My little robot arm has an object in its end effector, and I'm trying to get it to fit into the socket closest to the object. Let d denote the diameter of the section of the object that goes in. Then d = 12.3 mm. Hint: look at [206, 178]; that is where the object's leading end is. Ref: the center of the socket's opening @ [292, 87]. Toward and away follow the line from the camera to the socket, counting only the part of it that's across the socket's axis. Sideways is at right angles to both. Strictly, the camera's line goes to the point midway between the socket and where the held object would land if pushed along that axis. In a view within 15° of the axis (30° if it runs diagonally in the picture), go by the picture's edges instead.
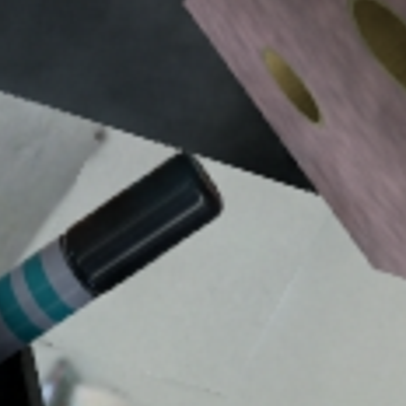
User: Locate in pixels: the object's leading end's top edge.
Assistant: [186, 146]
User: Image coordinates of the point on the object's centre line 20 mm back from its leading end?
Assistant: [109, 245]
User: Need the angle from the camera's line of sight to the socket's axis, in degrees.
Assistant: 76
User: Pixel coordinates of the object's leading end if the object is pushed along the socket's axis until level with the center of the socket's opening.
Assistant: [308, 101]
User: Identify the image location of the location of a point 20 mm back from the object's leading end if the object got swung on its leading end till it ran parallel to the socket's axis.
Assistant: [108, 252]
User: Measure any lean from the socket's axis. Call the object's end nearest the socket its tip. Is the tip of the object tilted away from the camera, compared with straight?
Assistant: No
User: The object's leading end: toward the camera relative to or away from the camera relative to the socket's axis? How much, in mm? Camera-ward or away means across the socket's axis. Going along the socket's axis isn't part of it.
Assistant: Hard to tell from this view: probably between 5 mm toward and 6 mm away. A closer look or another angle would help.
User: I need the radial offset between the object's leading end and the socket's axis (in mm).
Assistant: 5
